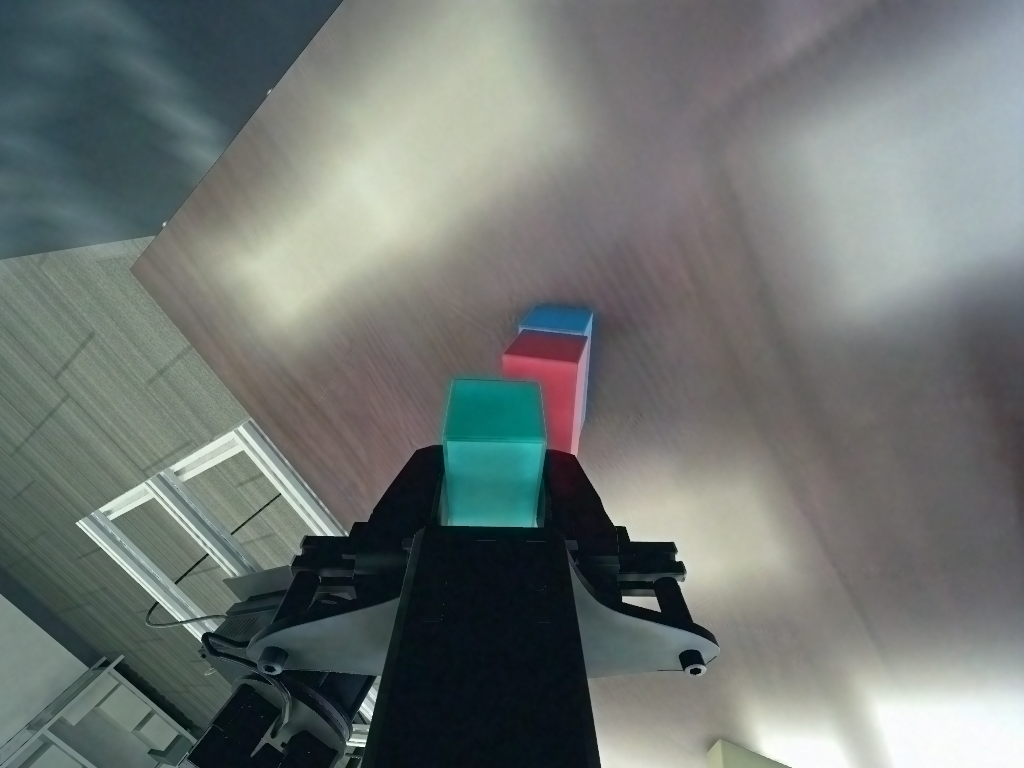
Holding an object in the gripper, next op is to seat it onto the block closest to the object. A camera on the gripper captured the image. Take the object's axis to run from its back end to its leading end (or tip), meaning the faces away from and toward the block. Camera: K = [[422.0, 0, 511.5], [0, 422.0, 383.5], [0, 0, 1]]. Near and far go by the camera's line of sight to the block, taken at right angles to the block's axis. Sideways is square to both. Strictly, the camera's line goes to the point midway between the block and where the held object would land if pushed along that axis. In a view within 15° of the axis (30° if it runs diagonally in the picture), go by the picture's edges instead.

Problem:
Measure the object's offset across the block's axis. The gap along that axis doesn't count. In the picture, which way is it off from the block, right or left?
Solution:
left
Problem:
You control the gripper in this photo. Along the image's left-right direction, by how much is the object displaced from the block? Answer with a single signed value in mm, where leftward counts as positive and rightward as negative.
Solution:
+11.8 mm
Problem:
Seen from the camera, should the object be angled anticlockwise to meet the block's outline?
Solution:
Yes
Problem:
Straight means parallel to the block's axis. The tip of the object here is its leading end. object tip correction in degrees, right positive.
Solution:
20.6
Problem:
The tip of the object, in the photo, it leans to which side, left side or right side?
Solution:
left
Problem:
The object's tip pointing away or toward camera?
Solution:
toward
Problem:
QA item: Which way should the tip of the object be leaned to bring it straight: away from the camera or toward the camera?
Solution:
The tip should be leaned 3.3° away from the camera.
